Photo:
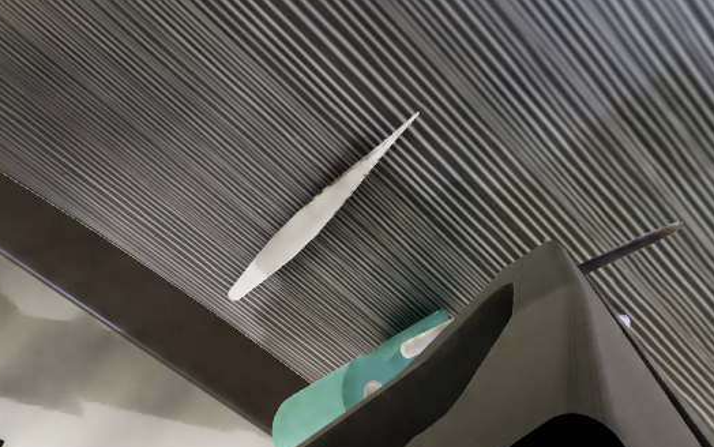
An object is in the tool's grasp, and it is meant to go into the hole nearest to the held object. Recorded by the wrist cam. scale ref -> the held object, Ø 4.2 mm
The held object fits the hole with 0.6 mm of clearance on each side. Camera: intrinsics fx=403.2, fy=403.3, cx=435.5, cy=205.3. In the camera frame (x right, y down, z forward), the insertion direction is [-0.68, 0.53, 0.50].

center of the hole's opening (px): (374, 393)
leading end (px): (406, 350)
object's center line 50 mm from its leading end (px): (554, 281)
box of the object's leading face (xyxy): [399, 341, 413, 358]
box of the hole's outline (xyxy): [366, 382, 383, 405]
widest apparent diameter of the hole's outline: 23 px
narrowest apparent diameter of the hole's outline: 17 px
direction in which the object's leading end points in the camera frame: [-0.58, 0.48, 0.65]
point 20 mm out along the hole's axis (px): (427, 368)
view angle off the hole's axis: 40 deg
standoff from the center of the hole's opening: 10.2 mm
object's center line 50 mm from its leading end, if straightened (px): (568, 261)
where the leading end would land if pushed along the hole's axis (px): (382, 363)
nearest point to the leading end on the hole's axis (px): (400, 381)
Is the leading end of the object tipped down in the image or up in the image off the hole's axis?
up
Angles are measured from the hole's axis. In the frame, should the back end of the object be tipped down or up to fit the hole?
up
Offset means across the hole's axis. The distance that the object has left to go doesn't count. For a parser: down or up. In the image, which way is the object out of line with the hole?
up
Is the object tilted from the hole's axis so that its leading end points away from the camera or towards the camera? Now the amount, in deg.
away, 11 deg
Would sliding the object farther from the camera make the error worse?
Yes
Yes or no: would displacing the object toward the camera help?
Yes
